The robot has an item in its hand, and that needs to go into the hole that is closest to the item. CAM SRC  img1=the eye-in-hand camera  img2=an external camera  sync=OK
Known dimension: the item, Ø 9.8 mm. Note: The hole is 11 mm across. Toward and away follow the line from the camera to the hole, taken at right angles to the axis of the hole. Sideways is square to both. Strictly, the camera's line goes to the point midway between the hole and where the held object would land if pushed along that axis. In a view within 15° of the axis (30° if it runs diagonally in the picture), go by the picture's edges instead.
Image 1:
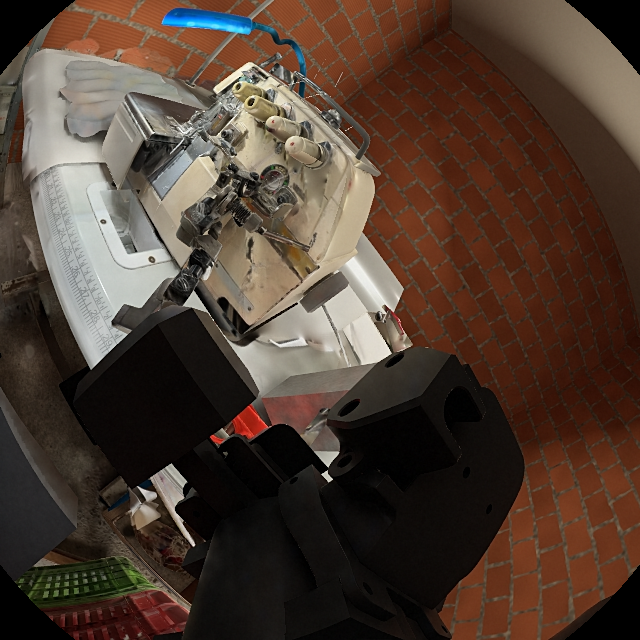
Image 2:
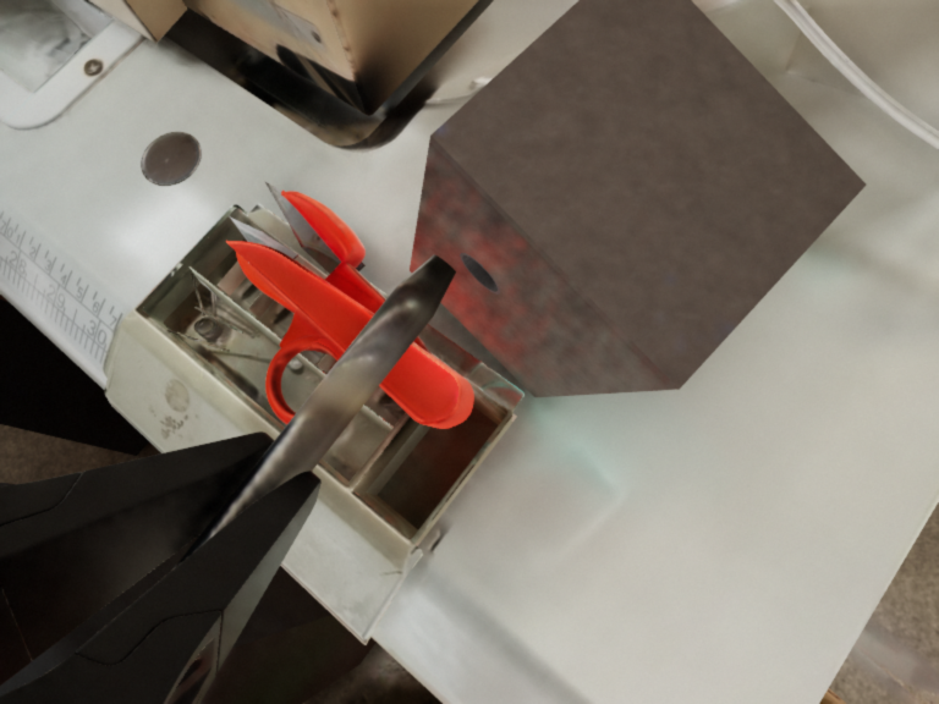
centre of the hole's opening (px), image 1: (325, 414)
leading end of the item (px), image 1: (328, 410)
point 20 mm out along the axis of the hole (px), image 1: (314, 427)
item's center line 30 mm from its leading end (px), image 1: (308, 435)
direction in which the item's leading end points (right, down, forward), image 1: [0.47, -0.36, 0.80]
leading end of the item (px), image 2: (444, 263)
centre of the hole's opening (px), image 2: (479, 273)
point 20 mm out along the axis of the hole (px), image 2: (416, 335)
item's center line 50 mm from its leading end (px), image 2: (296, 451)
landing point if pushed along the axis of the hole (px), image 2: (464, 245)
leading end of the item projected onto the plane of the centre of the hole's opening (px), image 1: (331, 407)
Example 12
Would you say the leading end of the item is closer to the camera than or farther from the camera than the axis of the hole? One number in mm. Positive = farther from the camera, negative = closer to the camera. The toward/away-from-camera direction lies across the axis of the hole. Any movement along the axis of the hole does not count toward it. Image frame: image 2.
-7.2
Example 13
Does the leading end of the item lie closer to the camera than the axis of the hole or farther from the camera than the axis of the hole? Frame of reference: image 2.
closer
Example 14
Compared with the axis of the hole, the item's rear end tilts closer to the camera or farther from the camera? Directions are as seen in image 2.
farther
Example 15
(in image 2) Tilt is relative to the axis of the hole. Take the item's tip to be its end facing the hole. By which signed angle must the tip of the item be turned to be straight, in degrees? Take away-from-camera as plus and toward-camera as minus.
+5°
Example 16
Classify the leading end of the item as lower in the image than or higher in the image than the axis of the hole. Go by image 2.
higher
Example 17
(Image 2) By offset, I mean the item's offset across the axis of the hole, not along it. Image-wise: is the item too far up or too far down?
Too far up
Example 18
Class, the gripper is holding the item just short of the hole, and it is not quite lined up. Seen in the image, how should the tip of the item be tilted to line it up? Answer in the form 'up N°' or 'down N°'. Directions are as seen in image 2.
down 8°
